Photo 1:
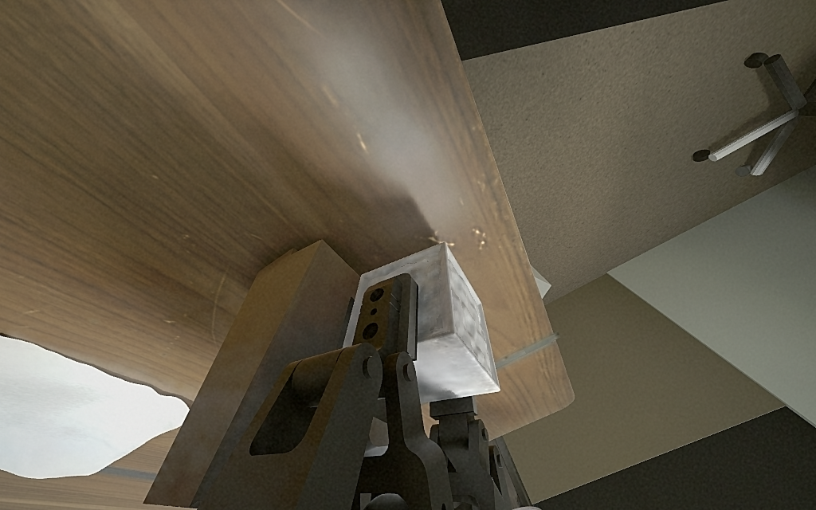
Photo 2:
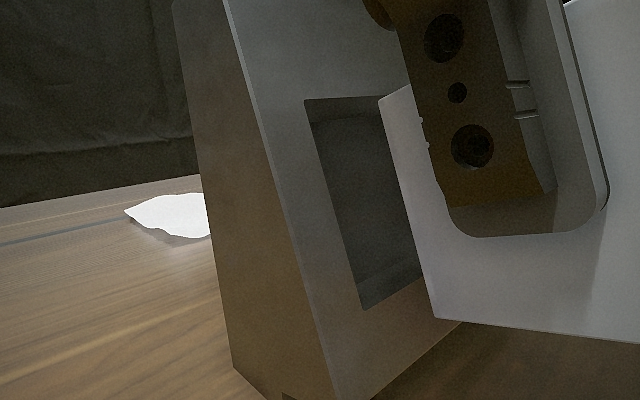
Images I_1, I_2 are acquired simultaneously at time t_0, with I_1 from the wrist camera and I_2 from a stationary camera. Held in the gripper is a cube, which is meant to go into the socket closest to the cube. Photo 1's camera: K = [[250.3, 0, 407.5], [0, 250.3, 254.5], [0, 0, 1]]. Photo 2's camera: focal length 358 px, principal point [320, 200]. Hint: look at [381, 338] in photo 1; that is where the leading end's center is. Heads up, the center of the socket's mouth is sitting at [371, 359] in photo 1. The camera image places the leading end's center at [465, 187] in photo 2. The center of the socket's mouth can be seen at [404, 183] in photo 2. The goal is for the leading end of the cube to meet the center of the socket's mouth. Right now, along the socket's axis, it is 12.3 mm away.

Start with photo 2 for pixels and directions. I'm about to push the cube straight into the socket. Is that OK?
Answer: Not yet. Shift the cube 5.0 mm toward the top of the picture and 9.3 mm to the near side. Then slide it straight in.
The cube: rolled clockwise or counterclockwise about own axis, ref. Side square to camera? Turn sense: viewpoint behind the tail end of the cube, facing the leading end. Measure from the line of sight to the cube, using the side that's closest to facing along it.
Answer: counterclockwise
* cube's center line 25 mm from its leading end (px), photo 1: [421, 327]
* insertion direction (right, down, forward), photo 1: [-0.86, 0.34, 0.38]
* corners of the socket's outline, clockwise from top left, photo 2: [302, 99], [433, 92], [476, 243], [363, 312]
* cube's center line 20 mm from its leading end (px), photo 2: [546, 171]
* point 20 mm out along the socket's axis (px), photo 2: [469, 166]
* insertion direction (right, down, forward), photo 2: [-0.60, 0.17, 0.78]
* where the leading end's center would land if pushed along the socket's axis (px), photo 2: [427, 195]
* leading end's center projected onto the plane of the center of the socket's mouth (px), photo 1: [363, 343]
